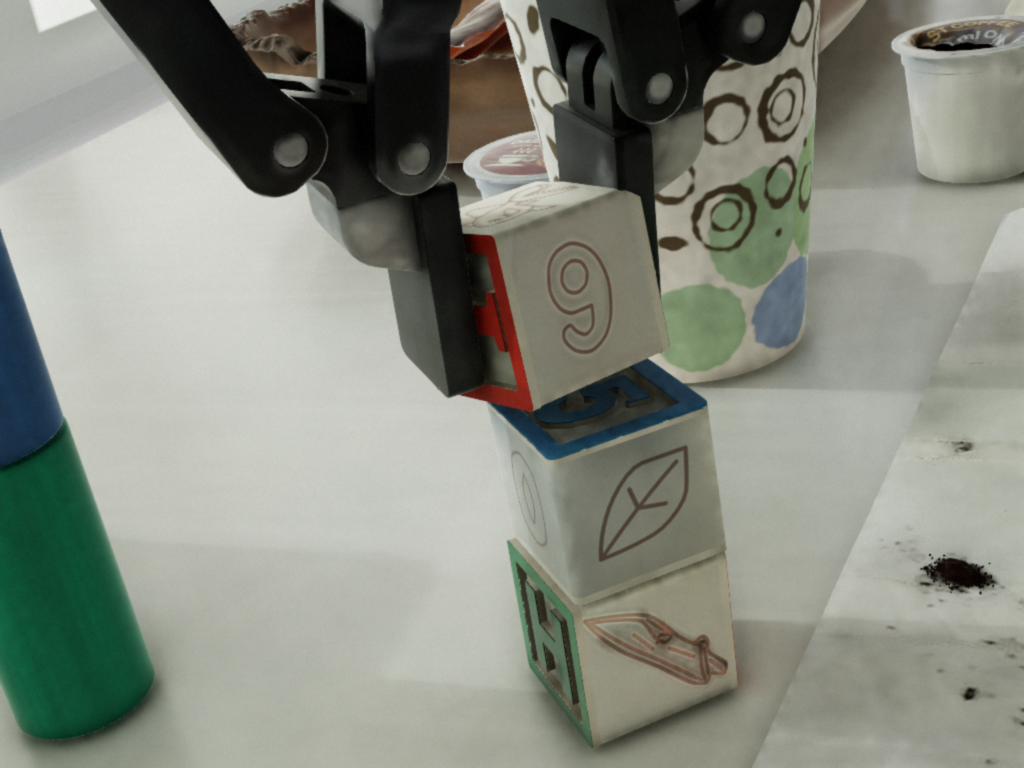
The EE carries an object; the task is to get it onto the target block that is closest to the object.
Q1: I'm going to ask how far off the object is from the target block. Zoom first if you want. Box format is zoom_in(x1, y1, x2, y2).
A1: zoom_in(290, 60, 830, 600)
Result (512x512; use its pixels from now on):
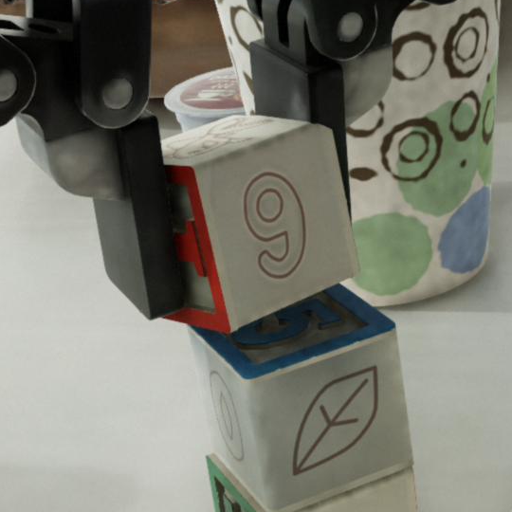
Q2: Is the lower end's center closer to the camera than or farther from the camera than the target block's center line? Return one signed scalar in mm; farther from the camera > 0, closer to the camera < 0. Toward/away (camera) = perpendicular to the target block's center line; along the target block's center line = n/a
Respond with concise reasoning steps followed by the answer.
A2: Lower end at (248, 294), target block at (287, 320)
Gap along the axis ≈ 3.9 mm
Pushed straight on, it lands at (251, 313)
Its miss has a component of 12.3 px farther from the camera
Scale that way ≈ 2.44 px/mm
Offset = 12.3 / 2.44 = 5.0 mm
So: 5.0
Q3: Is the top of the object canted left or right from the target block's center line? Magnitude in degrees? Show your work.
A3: Lower end at (248, 294)
20 mm back along its center line: (224, 190)
If it were straight, that would be at (231, 194)
The difference has a component of 6.3 px left
At about 5.61 px/mm, that's 6.3 / 5.61 = 1.1 mm
Its top leans asin(1.1 / 20) = 3° that way, so its lower end points right
So: Left, 3°
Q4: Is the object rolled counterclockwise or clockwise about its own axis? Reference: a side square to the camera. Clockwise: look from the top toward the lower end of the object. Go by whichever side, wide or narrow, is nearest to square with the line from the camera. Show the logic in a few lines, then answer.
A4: Across its lower end, its midline runs from (182, 323) to (309, 267)
Square to the camera, that would run from (168, 312) to (327, 276)
So it's rolled about 34° counterclockwise
So: Counterclockwise
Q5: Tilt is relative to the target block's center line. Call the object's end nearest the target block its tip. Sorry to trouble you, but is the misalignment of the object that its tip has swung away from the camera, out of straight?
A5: No
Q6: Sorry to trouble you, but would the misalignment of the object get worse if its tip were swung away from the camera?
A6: No
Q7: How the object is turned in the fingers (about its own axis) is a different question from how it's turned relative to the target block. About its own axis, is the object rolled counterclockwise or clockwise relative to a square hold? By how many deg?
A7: Counterclockwise, 12°
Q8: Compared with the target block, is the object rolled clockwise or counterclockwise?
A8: Counterclockwise
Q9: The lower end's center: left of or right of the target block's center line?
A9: Left
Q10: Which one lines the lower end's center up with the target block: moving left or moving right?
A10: Right
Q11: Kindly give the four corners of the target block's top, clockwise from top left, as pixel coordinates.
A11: (182, 316), (324, 269), (399, 324), (244, 378)
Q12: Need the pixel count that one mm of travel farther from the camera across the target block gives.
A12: 2.5
